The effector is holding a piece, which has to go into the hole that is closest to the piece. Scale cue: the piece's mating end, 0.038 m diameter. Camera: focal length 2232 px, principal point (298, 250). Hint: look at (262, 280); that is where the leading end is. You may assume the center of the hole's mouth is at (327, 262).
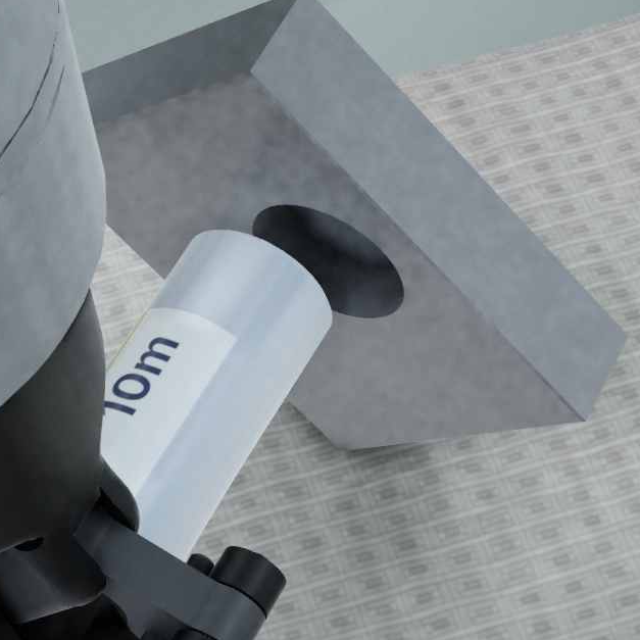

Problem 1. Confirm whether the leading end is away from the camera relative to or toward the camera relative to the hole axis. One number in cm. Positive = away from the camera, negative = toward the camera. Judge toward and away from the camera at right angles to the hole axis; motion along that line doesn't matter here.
0.90
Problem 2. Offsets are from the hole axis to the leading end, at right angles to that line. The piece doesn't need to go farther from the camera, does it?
No, it doesn't.
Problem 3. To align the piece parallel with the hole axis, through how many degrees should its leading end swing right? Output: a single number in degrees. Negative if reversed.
-1
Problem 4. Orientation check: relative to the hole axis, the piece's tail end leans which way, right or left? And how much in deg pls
left, 1 deg
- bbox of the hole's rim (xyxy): [252, 204, 404, 317]
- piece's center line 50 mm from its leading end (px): (155, 448)
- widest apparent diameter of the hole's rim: 170 px
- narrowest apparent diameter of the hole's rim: 84 px
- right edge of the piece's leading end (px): (332, 324)
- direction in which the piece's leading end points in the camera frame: [0.47, -0.74, 0.49]
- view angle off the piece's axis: 62 deg
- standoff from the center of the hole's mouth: 0.80 cm
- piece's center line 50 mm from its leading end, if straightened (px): (159, 450)
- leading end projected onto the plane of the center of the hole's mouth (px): (278, 255)
